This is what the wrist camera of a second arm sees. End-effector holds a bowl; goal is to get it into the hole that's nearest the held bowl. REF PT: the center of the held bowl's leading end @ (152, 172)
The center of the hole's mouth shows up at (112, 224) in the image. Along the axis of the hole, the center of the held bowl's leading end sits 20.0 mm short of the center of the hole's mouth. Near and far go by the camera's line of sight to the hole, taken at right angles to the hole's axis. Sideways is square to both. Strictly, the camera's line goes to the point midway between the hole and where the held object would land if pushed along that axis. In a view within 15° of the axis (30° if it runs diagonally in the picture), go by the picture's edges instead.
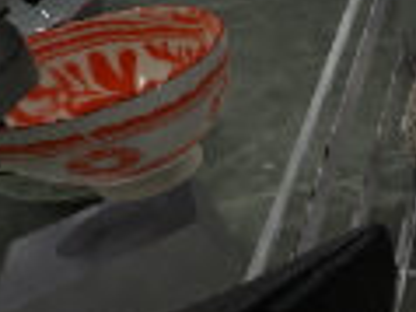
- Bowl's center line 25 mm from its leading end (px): (128, 131)
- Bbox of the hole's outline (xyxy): [55, 193, 166, 258]
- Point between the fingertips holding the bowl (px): (8, 158)
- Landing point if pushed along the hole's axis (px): (175, 204)
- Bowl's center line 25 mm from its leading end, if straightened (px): (123, 130)
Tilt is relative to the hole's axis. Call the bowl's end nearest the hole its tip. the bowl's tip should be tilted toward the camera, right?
yes
